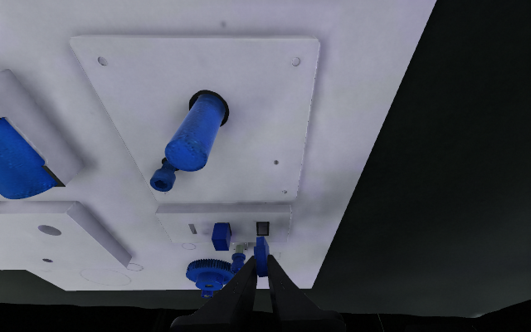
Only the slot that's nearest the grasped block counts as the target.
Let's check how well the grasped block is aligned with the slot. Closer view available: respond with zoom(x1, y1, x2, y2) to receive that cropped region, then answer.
zoom(200, 180, 300, 280)
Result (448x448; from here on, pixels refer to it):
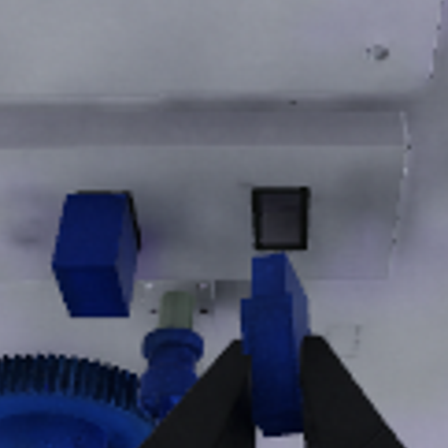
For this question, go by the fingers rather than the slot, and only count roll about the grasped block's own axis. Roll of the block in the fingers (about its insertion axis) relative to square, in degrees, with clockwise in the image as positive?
-11°
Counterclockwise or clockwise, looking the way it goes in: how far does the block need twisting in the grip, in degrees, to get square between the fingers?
clockwise, 11 degrees
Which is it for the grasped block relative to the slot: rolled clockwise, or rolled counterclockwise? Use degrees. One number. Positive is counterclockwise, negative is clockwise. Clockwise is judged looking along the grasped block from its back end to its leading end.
+15
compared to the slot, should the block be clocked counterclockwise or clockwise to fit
clockwise
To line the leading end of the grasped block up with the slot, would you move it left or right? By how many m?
left, 0.0001 m
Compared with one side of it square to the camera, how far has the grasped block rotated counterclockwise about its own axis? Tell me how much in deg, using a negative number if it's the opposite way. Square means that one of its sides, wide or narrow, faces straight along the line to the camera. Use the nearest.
+15
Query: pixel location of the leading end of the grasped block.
[281, 279]
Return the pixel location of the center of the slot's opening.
[280, 221]
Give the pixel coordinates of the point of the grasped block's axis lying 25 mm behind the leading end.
[281, 416]
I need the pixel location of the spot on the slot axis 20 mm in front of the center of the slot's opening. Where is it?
[280, 315]
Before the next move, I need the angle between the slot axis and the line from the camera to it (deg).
59°
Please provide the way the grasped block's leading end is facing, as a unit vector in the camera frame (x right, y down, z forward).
[-0.01, -0.64, 0.77]
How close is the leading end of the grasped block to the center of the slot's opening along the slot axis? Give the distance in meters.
0.0143 m
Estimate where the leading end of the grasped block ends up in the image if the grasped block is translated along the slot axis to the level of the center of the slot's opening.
[281, 213]
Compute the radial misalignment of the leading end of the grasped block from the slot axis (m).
0.0029 m
